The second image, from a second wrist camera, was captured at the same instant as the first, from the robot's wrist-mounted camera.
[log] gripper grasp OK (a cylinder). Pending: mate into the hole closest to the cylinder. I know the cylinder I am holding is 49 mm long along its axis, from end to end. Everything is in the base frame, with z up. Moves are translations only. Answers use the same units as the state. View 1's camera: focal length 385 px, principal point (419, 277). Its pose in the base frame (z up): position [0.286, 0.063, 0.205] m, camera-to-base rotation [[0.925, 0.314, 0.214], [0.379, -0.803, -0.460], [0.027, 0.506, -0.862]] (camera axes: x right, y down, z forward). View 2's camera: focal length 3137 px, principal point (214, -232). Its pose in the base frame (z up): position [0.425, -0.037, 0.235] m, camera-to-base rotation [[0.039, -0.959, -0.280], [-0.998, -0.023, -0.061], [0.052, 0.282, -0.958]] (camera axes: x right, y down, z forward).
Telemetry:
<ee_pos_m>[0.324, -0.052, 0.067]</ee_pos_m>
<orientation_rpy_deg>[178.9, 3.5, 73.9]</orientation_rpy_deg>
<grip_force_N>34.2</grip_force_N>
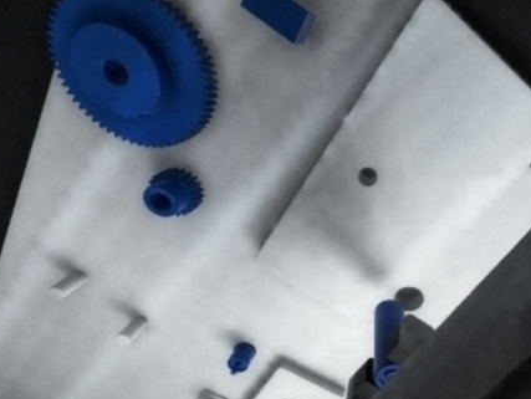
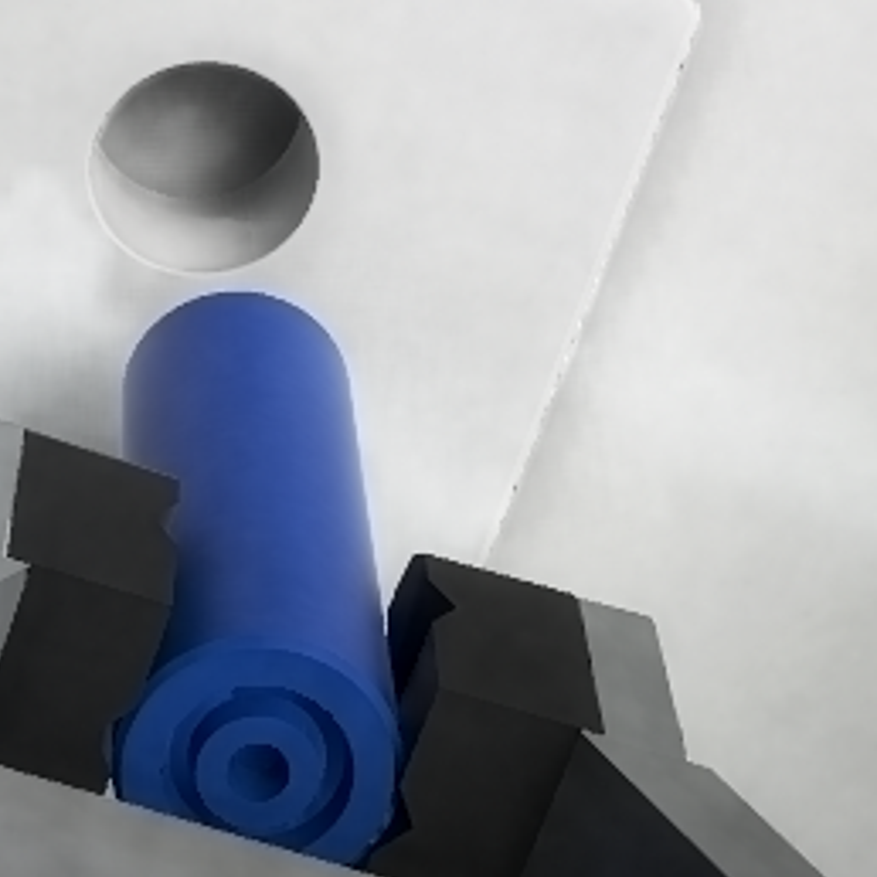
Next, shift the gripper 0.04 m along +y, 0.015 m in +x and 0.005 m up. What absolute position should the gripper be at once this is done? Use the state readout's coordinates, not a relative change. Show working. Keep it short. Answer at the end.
Now at [0.324, -0.052, 0.067]
Move by [0.015, 0.040, 0.005]
x: 0.324 + 0.015 = 0.339
y: -0.052 + 0.040 = -0.012
z: 0.067 + 0.005 = 0.072
So: [0.339, -0.012, 0.072]

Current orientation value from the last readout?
[178.9, 3.5, 73.9]
